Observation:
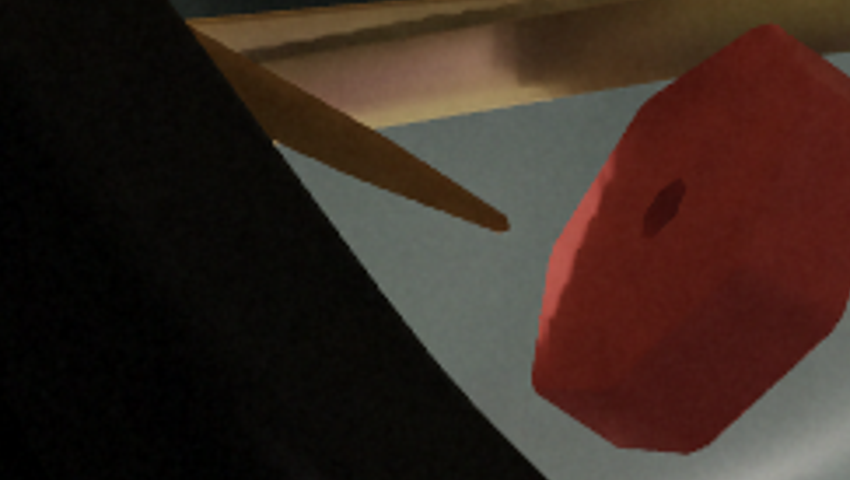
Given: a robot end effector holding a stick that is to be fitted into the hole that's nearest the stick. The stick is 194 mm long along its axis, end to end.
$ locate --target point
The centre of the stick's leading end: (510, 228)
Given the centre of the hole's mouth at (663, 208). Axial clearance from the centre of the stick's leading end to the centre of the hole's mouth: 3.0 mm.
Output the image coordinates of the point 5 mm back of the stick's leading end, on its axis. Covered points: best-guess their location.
(392, 168)
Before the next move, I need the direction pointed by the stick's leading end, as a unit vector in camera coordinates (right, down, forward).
[0.83, 0.44, 0.34]
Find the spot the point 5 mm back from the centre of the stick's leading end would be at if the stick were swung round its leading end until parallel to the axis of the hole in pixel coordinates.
(395, 150)
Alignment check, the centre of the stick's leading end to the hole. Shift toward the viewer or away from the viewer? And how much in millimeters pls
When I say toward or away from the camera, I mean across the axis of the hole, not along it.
2.9 mm toward
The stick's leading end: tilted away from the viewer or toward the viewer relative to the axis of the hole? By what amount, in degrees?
6° away
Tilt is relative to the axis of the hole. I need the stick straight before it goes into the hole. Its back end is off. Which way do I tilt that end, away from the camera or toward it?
Away from the camera.
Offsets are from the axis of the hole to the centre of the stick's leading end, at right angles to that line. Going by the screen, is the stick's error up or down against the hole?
The error is down on the screen.
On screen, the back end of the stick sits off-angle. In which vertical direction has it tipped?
Down
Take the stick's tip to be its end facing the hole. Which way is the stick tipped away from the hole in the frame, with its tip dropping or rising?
rising
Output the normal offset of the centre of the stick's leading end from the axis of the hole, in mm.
4.5
